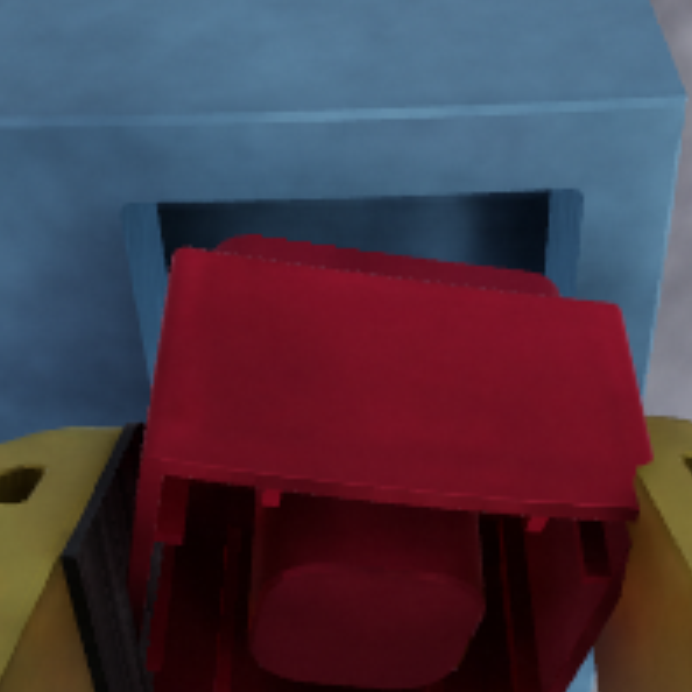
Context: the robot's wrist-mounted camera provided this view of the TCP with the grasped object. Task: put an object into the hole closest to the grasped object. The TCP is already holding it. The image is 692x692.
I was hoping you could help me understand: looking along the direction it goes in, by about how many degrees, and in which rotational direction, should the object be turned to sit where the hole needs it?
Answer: 12° counterclockwise
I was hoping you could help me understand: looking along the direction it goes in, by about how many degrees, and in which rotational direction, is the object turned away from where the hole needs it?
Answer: 12° clockwise
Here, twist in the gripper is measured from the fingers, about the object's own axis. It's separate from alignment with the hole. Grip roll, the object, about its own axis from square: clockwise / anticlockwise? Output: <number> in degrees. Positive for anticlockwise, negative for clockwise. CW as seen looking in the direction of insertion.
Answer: -11
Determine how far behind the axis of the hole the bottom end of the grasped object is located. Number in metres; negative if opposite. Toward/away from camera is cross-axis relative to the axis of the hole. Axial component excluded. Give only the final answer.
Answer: -0.0038
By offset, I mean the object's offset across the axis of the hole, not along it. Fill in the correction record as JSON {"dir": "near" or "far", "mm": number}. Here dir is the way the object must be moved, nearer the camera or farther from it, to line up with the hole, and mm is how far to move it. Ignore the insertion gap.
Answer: {"dir": "far", "mm": 3.8}
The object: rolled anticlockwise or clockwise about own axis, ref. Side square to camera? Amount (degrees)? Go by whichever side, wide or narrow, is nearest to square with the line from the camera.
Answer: 11° clockwise
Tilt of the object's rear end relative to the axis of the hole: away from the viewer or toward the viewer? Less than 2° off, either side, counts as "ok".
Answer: ok
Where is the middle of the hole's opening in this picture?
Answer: x=358, y=361
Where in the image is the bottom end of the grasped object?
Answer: x=361, y=374
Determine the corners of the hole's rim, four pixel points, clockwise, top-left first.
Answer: x=118, y=202, x=584, y=188, x=555, y=483, x=172, y=495
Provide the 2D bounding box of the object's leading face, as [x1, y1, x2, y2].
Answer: [177, 224, 570, 494]
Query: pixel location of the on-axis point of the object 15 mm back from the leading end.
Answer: x=362, y=524
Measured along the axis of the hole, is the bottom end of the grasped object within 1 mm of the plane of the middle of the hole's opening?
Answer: No
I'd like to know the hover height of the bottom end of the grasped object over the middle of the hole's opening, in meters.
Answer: 0.0052
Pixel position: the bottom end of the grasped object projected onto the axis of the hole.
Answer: x=359, y=406
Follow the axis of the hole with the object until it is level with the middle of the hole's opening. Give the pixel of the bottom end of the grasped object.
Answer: x=360, y=329
